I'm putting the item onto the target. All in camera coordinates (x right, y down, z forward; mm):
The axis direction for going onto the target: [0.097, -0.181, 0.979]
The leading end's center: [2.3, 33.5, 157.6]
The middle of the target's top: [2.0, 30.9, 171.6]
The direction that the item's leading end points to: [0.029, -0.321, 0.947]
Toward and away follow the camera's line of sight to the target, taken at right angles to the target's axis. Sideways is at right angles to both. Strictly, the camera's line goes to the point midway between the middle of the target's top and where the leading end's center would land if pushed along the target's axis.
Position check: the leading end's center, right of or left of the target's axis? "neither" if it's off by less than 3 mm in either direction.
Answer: neither
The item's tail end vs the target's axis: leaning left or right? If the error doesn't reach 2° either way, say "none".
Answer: right
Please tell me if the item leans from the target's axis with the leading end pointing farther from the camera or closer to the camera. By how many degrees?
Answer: closer, 7°
